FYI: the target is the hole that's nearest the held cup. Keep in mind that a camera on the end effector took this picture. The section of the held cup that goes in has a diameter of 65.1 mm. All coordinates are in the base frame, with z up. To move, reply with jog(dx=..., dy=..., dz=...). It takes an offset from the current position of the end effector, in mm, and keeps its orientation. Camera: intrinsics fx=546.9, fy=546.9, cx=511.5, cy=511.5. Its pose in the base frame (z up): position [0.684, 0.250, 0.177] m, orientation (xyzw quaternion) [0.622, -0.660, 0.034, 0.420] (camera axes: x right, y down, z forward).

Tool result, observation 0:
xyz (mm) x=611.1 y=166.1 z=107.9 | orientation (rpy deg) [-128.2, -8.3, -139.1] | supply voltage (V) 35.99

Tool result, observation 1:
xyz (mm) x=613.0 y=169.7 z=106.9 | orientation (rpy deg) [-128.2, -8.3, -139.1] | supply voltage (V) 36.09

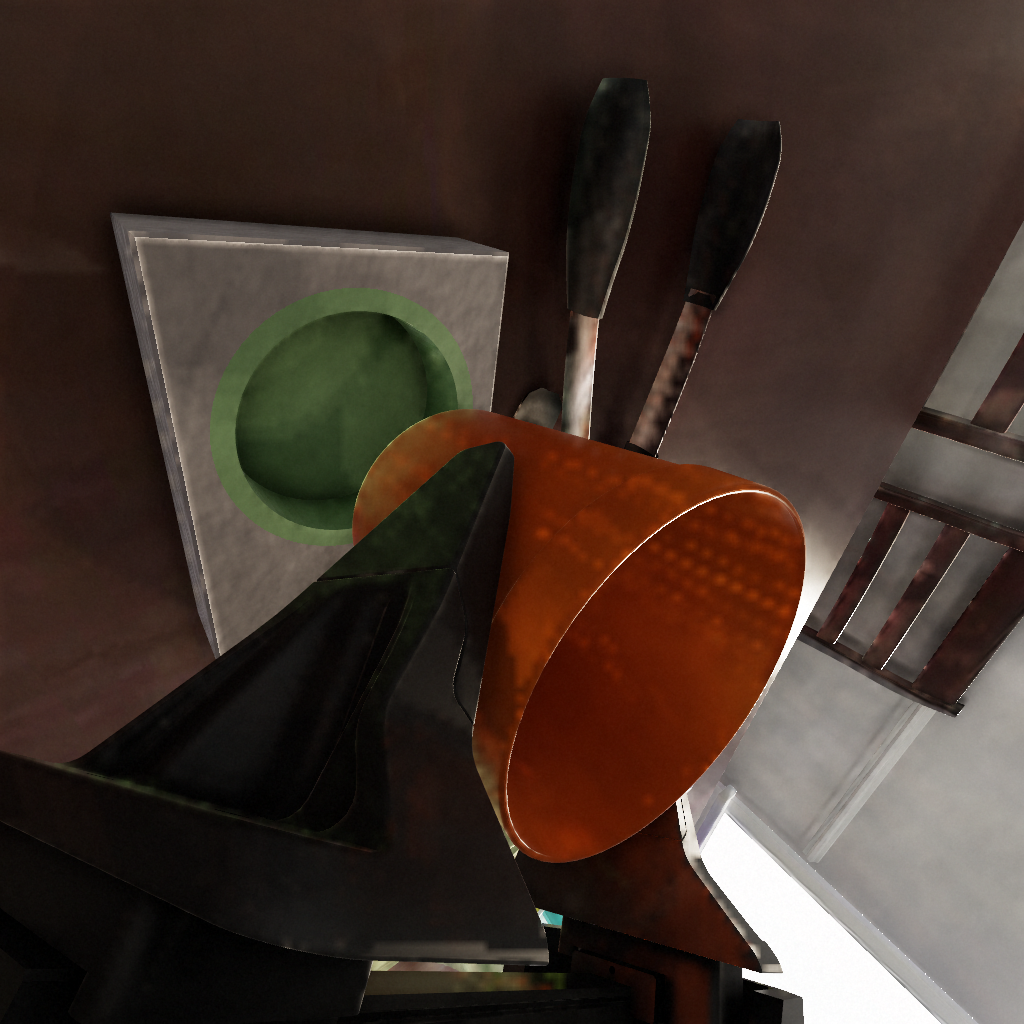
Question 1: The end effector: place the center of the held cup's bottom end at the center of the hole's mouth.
jog(dx=14.0, dy=13.9, dz=-33.1)
